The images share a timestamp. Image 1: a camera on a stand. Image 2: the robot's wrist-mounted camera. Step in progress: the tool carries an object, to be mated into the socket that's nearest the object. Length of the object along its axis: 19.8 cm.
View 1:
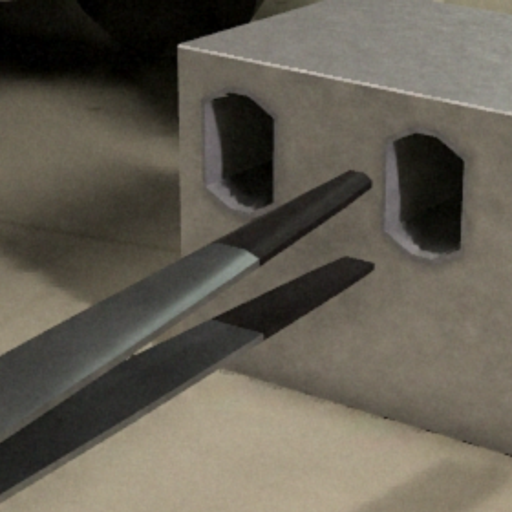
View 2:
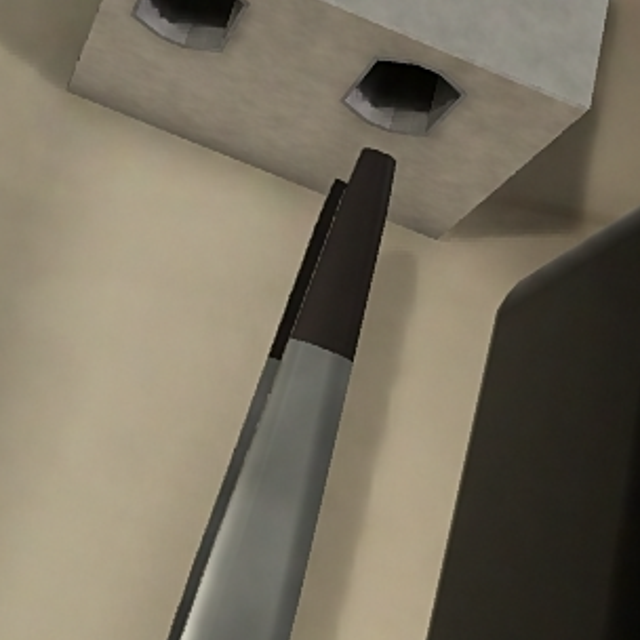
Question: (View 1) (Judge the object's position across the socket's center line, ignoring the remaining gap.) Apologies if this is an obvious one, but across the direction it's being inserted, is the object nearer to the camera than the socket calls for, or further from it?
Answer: further

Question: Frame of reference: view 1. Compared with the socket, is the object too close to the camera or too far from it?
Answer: Too far

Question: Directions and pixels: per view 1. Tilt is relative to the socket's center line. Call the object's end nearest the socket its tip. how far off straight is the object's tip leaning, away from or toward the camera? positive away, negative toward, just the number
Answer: -2°

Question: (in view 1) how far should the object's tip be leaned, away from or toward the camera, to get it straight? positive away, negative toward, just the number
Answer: +2°

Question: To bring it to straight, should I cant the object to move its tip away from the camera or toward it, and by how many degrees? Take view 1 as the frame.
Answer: Tip away from the camera, 2°

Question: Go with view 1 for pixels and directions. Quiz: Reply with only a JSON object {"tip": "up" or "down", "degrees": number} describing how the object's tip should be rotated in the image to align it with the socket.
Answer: {"tip": "down", "degrees": 3}
